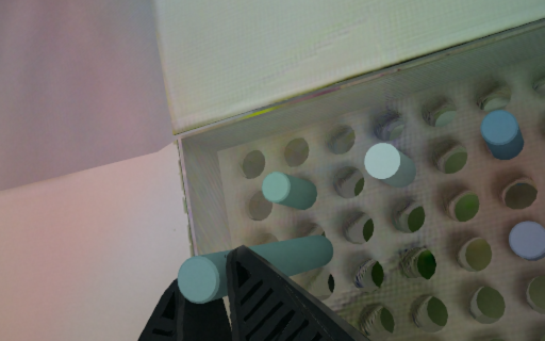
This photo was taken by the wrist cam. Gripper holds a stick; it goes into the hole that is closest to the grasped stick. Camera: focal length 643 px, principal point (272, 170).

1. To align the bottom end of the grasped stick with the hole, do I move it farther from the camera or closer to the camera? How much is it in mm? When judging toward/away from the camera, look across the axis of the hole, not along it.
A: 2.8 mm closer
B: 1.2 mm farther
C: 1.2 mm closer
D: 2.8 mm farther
D
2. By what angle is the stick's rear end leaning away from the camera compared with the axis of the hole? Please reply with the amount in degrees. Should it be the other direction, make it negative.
-4
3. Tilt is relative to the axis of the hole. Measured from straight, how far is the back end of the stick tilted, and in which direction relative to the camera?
4°, toward the camera
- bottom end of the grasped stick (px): (318, 250)
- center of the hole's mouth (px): (310, 238)
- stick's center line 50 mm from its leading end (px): (245, 268)
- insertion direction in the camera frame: [0.41, 0.14, 0.90]
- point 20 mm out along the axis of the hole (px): (281, 234)
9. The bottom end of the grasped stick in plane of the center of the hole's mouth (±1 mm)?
yes
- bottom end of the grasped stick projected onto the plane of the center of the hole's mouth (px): (318, 250)
